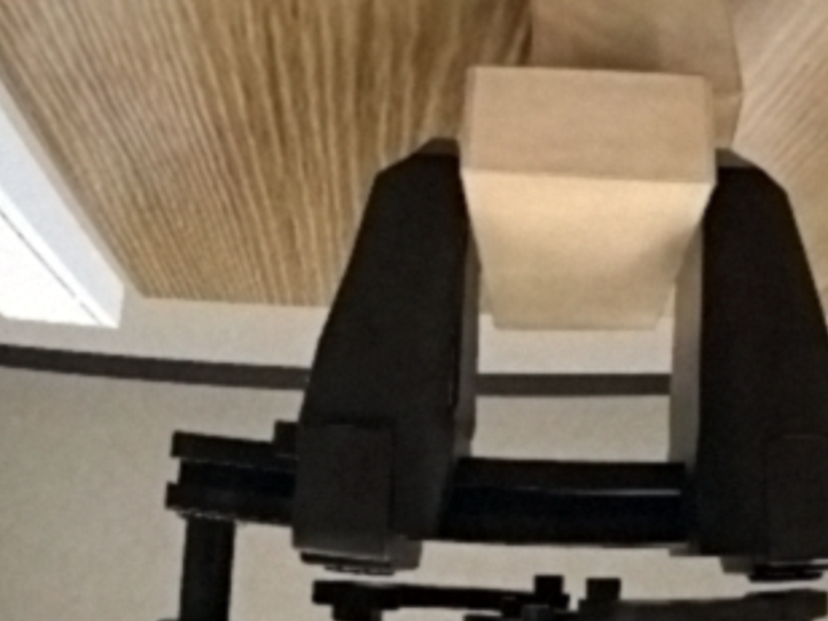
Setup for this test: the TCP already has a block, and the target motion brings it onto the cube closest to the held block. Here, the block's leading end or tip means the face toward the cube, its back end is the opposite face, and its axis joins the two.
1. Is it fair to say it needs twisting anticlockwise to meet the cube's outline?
Yes
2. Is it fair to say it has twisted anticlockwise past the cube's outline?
No
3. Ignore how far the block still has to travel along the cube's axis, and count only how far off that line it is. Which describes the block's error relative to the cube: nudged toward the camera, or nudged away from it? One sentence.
It's nudged toward the camera.
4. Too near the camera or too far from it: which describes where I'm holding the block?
Too near the camera.
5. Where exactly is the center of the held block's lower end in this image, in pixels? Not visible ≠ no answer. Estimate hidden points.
(580, 181)
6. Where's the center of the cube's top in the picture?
(639, 153)
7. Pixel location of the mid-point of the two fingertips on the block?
(583, 183)
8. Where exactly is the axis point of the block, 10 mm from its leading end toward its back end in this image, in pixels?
(580, 244)
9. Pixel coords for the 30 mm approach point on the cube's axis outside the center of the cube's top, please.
(658, 345)
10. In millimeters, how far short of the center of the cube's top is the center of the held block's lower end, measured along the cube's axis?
4.8 mm
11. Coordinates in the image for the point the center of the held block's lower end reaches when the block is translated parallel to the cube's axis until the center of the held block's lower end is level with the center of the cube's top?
(578, 153)
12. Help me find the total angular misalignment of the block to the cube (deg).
4.0
